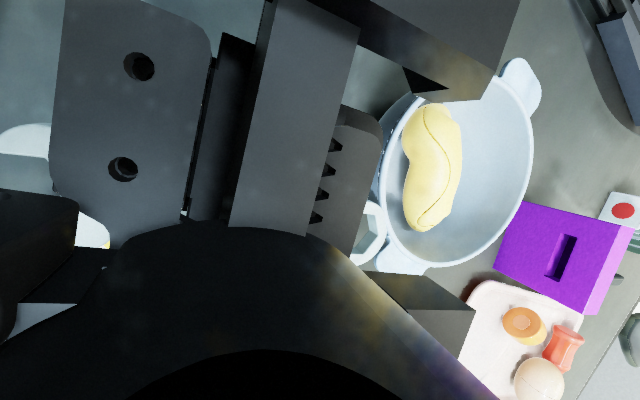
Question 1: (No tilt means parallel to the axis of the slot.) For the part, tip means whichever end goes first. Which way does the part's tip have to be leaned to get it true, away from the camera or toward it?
Toward
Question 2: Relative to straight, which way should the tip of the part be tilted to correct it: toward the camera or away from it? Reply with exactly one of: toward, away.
toward
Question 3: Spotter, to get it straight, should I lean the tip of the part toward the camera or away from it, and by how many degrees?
Toward the camera, 7°
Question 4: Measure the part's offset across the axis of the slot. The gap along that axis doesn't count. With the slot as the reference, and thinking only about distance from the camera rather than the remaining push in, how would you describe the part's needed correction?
Closer to the camera
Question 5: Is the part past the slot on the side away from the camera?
Yes
